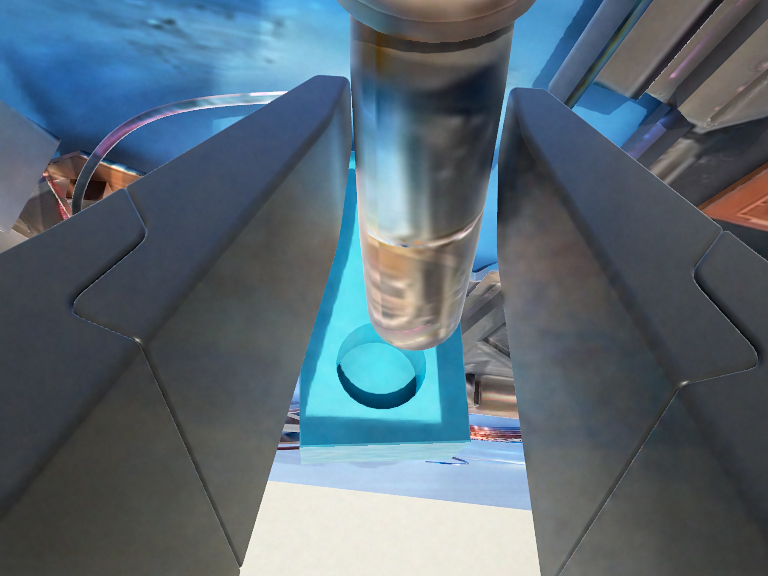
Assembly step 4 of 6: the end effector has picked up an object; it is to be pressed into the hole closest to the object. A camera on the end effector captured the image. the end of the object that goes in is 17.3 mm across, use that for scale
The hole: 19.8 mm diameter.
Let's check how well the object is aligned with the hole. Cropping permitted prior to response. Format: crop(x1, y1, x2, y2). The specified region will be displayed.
crop(200, 30, 640, 470)
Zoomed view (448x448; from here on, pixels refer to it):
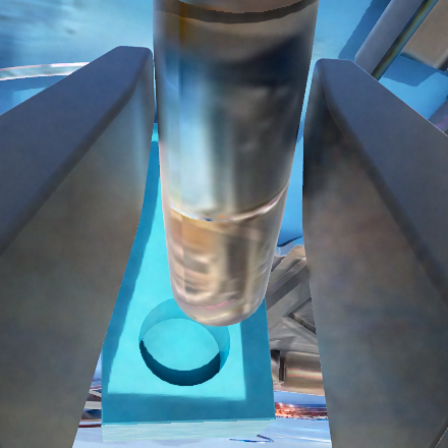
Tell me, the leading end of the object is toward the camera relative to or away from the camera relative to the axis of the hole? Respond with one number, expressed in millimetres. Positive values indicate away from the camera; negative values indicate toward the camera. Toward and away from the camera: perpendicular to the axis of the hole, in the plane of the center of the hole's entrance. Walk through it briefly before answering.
Leading end at (218,284), hole at (184,340)
Gap along the axis ≈ 29.9 mm
Pushed straight in, it lands at (200,330)
Its miss has a component of 15.3 px away from the camera
Scale that way ≈ 4.44 px/mm
Offset = 15.3 / 4.44 = 3.4 mm
Final answer: 3.4
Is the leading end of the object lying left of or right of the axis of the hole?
Right
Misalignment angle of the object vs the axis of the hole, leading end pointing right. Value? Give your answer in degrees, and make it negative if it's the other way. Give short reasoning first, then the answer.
Leading end at (218,284)
50 mm back along its center line: (228,120)
If it were straight, that would be at (273,143)
The difference has a component of 49.9 px left
At about 8.45 px/mm, that's 49.9 / 8.45 = 5.9 mm
Its tail end leans asin(5.9 / 50) = 7° that way, so its leading end points right
Final answer: 7
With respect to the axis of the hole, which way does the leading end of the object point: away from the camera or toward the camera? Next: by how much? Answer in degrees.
Toward, 1°
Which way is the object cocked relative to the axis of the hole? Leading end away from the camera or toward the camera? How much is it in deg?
Toward, 1°
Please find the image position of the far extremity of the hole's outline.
(199,299)
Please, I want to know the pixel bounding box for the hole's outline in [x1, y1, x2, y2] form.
[138, 297, 230, 386]
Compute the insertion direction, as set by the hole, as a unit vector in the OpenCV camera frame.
[-0.09, 0.36, 0.93]
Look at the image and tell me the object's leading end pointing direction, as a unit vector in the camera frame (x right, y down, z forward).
[0.01, 0.42, 0.91]
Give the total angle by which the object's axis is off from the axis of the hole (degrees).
7°
